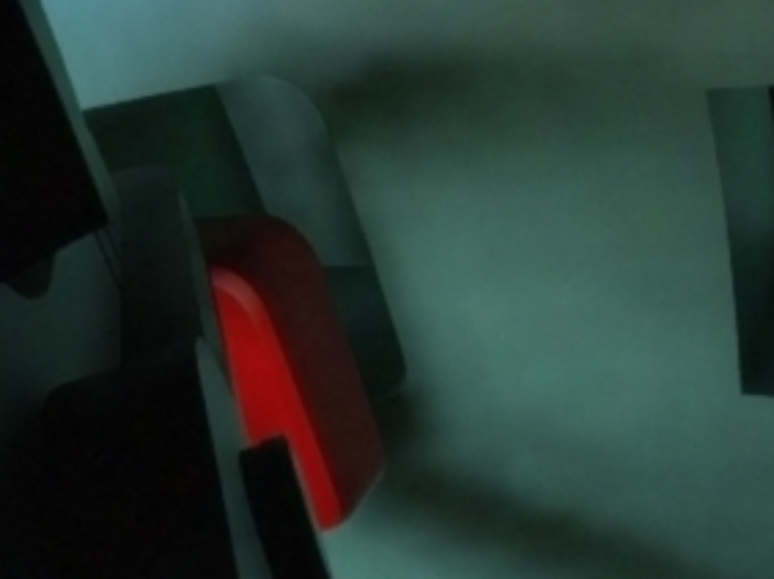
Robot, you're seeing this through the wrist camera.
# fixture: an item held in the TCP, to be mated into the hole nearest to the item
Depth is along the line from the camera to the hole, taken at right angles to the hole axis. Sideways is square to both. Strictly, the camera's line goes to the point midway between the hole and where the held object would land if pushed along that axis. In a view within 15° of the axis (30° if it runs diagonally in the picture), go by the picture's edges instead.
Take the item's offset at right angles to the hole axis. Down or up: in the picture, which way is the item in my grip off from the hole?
down

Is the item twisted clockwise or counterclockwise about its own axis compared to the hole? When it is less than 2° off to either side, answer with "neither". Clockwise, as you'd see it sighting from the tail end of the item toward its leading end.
neither

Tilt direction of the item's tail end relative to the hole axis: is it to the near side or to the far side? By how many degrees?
near side, 1°

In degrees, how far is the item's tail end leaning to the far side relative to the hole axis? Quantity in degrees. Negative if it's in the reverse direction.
-1

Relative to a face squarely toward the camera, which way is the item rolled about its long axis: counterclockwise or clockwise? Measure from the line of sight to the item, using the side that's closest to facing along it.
clockwise
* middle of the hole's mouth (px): [226, 250]
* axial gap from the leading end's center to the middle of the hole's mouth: 4.6 mm
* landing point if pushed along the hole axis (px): [265, 316]
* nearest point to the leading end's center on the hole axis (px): [194, 278]
